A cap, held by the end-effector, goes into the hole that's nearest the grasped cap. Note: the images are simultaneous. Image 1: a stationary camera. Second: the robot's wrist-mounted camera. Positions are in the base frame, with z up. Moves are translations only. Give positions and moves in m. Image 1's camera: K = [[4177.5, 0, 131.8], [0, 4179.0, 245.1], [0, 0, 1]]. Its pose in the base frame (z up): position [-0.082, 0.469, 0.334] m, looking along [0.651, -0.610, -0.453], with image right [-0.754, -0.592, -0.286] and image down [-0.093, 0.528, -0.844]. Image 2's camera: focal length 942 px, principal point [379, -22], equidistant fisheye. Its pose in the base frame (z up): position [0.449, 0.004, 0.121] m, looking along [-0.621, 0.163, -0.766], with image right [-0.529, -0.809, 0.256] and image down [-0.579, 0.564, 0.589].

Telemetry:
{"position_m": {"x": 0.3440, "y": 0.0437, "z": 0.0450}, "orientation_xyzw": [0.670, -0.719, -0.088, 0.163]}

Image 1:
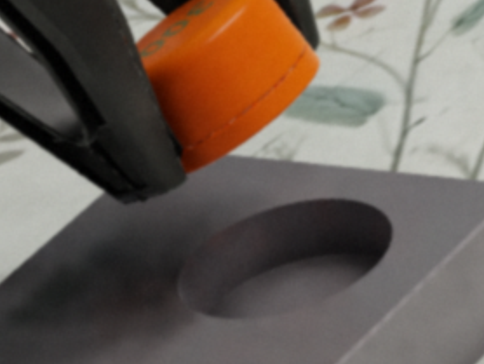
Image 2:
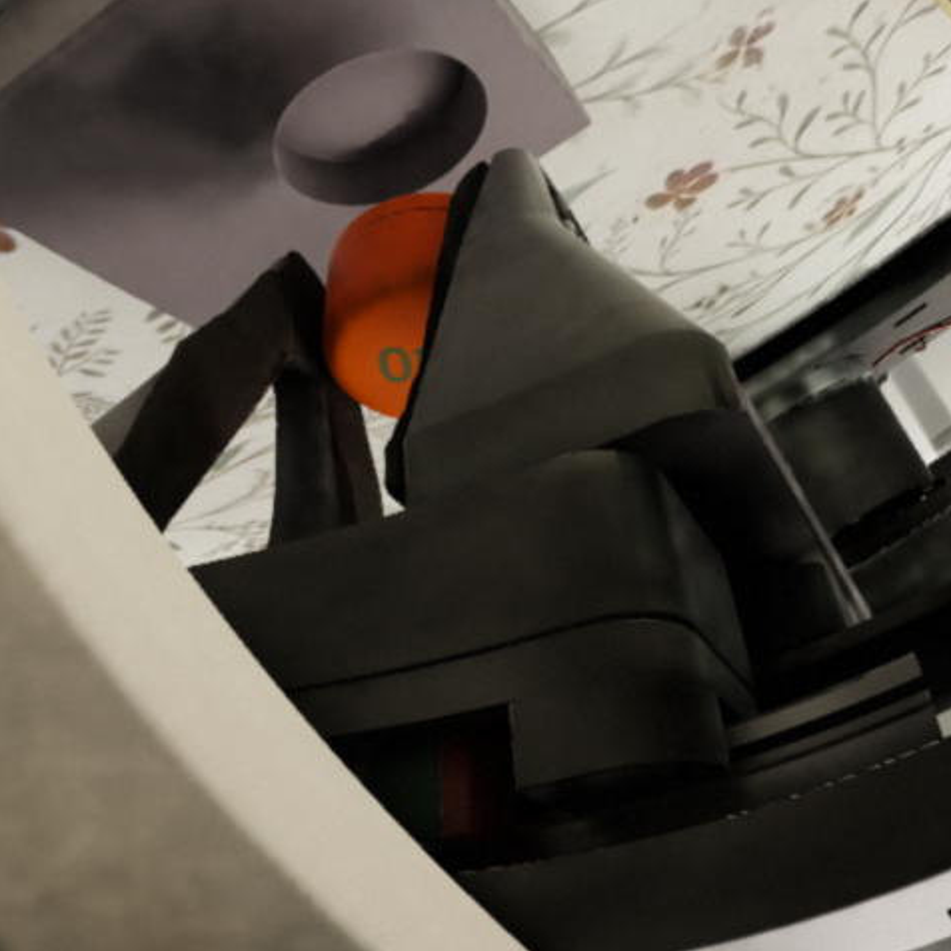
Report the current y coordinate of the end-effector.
0.0437 m
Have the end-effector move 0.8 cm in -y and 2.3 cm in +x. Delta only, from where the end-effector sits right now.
{"x": 0.0230, "y": -0.0080, "z": 0.0000}
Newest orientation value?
[0.670, -0.719, -0.088, 0.163]
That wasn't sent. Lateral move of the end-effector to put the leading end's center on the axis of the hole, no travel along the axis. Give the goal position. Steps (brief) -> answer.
Now at {"x": 0.3440, "y": 0.0437, "z": 0.0450}
Move by {"x": 0.0019, "y": -0.0010, "z": 0.0000}
x: 0.3440 + 0.0019 = 0.3459
y: 0.0437 - 0.0010 = 0.0427
z: 0.0450 + 0.0000 = 0.0450
Final answer: {"x": 0.3459, "y": 0.0427, "z": 0.0450}
